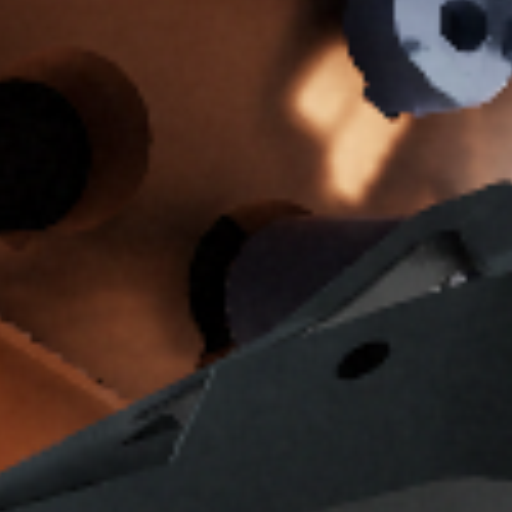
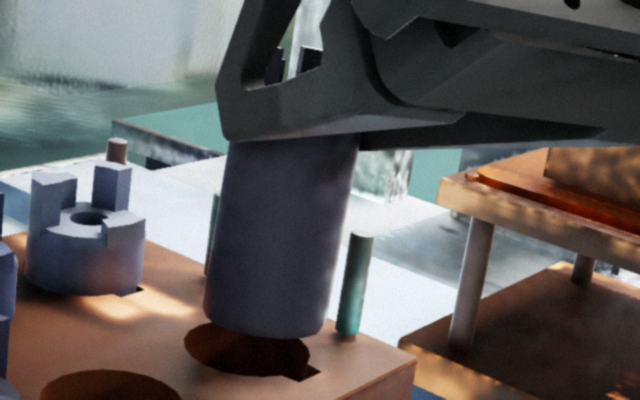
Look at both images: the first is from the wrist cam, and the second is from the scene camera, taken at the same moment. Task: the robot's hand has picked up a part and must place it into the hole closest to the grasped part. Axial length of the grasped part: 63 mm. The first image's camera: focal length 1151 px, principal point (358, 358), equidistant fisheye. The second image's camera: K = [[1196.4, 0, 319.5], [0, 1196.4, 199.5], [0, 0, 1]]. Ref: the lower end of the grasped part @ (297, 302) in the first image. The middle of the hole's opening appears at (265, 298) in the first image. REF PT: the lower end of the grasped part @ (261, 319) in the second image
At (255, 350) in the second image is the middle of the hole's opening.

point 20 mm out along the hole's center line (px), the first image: (320, 303)
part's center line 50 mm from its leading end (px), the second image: (299, 106)
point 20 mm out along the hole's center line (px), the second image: (266, 269)
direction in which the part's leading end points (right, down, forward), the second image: [-0.18, 0.97, 0.18]
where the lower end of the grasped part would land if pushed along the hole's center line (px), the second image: (257, 345)
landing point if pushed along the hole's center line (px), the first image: (280, 300)
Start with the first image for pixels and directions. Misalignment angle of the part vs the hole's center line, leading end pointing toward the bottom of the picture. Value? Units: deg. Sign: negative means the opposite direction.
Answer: -1
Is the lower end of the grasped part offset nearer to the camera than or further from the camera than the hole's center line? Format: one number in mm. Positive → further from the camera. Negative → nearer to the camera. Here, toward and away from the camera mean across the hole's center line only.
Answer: 3
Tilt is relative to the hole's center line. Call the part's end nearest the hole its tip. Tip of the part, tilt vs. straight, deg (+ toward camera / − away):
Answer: 7°
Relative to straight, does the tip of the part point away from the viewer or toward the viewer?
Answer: toward
